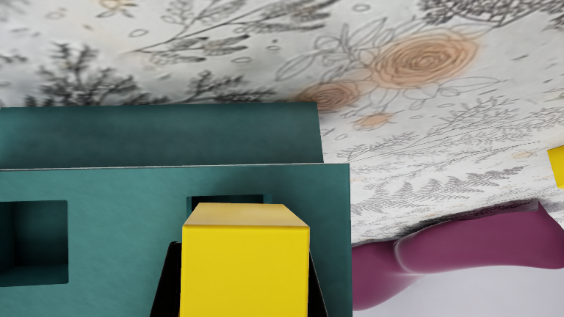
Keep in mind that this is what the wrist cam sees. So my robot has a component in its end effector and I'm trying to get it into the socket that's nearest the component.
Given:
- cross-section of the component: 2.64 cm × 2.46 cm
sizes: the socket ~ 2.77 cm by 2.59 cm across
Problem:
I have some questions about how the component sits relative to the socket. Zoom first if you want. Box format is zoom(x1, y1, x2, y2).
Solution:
zoom(160, 137, 340, 317)
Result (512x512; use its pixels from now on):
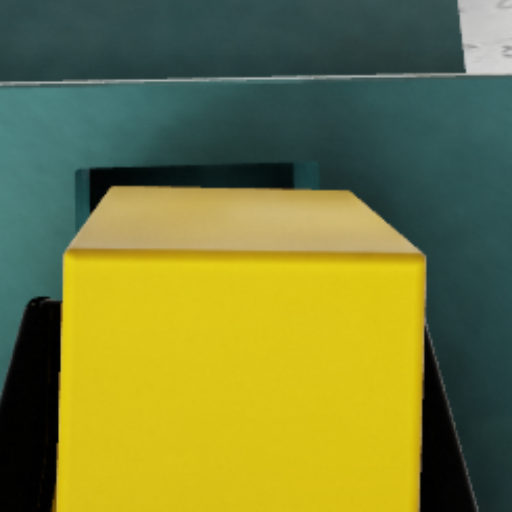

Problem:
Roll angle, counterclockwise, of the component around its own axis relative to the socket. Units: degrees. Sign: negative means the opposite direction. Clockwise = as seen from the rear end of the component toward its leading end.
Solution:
-3

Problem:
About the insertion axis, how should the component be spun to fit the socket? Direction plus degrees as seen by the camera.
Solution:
CCW 3°

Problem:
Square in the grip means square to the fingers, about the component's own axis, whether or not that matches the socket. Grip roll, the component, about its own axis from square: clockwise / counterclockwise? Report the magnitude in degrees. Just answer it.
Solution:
1 deg clockwise

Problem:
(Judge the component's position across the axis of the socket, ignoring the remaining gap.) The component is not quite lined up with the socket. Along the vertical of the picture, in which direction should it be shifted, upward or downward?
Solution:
Upward

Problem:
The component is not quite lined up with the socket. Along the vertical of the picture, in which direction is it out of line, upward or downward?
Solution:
Downward

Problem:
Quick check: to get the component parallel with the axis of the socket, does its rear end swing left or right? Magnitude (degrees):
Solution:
2 deg right

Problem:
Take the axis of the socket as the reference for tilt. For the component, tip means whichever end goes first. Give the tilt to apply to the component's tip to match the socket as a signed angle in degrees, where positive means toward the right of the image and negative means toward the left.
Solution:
-2°
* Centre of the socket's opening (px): [200, 278]
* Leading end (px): [228, 300]
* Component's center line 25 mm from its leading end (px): [234, 348]
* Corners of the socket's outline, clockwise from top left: [74, 168], [318, 161], [323, 386], [78, 399]
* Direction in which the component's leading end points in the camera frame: [-0.11, 0.00, 0.99]
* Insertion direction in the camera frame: [-0.14, 0.01, 0.99]

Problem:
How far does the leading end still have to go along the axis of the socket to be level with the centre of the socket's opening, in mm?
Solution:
Unclear when looking along the axis: about 0 to 11 mm. A side view would help.
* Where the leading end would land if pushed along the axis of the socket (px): [225, 290]
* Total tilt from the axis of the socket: 2 deg
